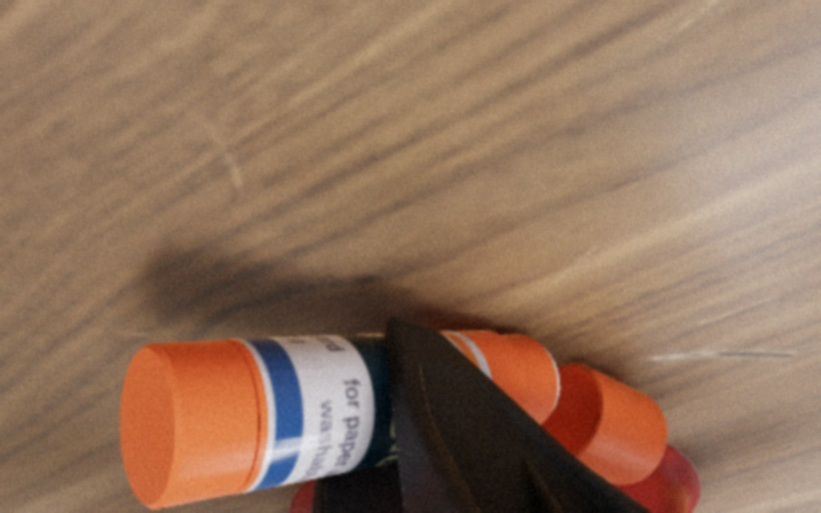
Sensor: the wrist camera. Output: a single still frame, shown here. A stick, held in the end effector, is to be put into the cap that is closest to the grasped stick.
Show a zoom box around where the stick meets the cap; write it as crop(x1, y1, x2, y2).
crop(190, 33, 670, 513)
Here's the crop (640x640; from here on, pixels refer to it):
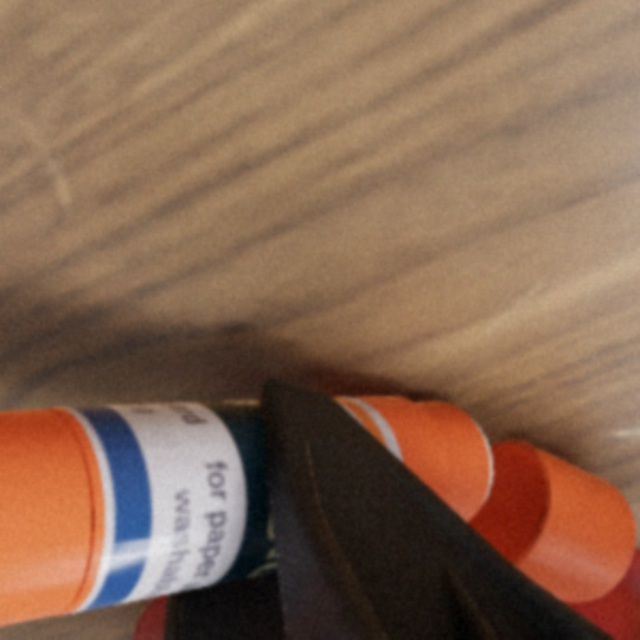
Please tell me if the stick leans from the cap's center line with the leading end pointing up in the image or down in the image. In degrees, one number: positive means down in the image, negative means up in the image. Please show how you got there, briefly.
Leading end at (450, 462)
50 mm back along its center line: (241, 487)
If it were straight, that would be at (232, 369)
The difference has a component of 102.8 px down in the image
At about 6.45 px/mm, that's 102.8 / 6.45 = 15.9 mm
Its rear end leans asin(15.9 / 50) = 19° that way, so its leading end points up in the image
Final answer: -19
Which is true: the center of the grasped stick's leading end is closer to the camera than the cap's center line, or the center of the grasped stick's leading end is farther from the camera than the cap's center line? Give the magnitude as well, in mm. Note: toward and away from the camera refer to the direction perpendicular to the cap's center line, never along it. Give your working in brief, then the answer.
Leading end at (450, 462), cap at (497, 504)
Gap along the axis ≈ 12.4 mm
Pushed straight in, it lands at (495, 481)
Its miss has a component of 9.4 px farther from the camera
Scale that way ≈ 3.77 px/mm
Offset = 9.4 / 3.77 = 2.5 mm
Final answer: Farther, 2.5 mm
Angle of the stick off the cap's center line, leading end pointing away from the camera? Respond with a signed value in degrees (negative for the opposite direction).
13
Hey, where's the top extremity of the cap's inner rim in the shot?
(519, 446)
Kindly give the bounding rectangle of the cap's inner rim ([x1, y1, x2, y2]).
[453, 445, 546, 566]
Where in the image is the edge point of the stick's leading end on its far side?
(409, 450)
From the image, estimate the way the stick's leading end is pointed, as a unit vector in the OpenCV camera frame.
[0.75, 0.05, 0.66]
